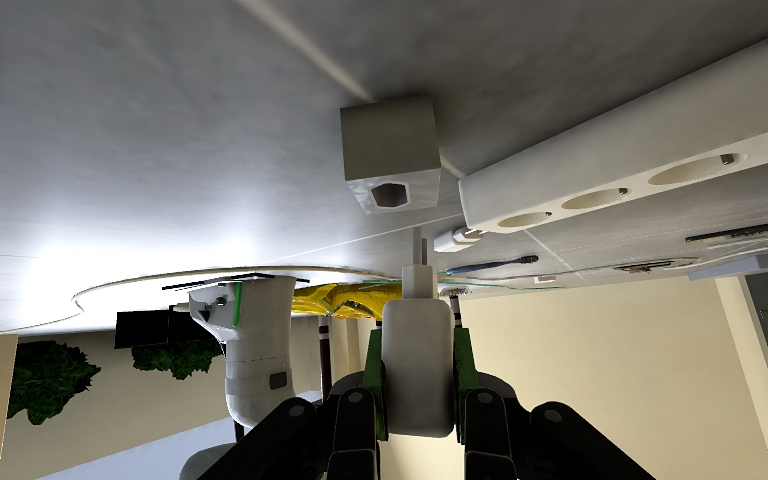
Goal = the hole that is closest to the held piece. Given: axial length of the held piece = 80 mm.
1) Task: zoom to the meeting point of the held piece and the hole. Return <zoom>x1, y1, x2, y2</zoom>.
<zoom>230, 90, 610, 470</zoom>
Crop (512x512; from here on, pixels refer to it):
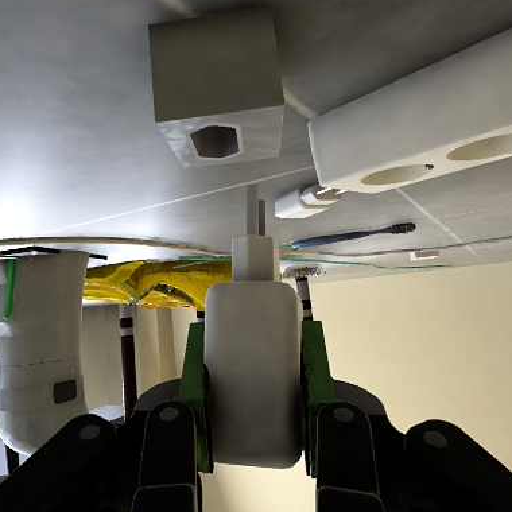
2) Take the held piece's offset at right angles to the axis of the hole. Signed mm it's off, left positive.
-12.1 mm
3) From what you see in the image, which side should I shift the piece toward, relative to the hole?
The left
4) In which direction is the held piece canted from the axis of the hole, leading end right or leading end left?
right
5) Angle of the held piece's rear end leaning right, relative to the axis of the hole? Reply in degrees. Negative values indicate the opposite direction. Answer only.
-6
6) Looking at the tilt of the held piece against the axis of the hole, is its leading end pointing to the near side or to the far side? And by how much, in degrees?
far side, 4°
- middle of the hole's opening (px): [216, 143]
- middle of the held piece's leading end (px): [256, 194]
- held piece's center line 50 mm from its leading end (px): [258, 345]
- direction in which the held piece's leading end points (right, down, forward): [0.02, -0.96, 0.28]
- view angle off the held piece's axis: 73°
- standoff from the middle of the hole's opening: 20.1 mm
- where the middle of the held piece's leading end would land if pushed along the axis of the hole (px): [249, 139]
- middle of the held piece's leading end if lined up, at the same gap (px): [221, 197]
